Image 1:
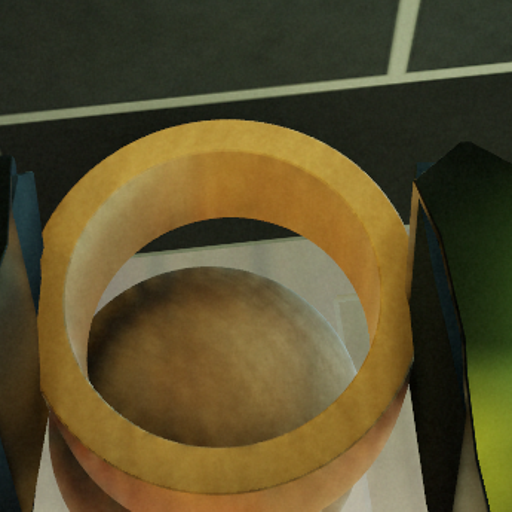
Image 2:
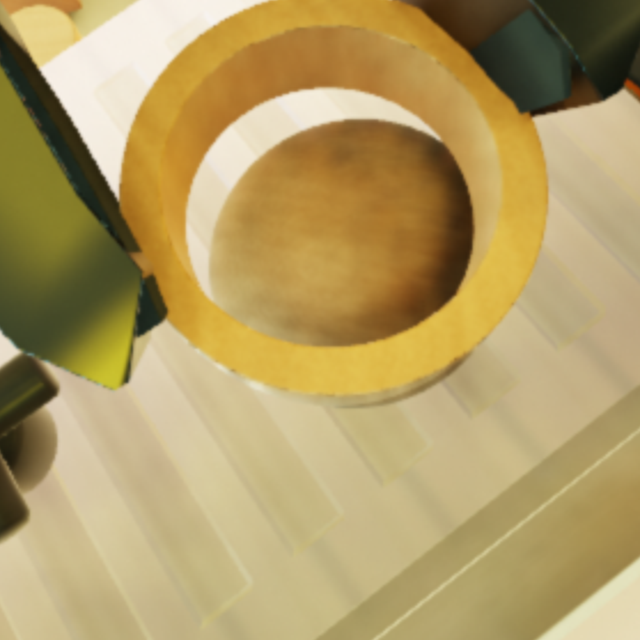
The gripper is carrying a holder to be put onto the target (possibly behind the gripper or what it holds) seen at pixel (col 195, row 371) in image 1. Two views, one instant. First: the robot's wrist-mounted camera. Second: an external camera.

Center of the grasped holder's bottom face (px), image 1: (228, 343)
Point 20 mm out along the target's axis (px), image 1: (184, 312)
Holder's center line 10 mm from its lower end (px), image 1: (224, 307)
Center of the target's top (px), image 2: (355, 216)
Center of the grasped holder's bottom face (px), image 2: (326, 218)
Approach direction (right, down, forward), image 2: [0.18, 0.37, 0.91]
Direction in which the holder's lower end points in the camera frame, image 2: [0.14, 0.33, 0.93]
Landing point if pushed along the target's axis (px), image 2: (329, 238)
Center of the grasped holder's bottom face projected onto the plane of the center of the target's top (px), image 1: (230, 365)

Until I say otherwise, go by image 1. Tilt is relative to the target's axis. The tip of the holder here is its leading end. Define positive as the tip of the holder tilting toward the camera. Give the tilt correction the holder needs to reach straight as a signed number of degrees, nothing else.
-4

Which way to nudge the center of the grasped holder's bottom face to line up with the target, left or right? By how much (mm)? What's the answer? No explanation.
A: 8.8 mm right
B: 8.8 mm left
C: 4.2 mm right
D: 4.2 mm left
D

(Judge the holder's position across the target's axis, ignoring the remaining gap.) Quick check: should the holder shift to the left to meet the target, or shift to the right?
It should shift to the left.
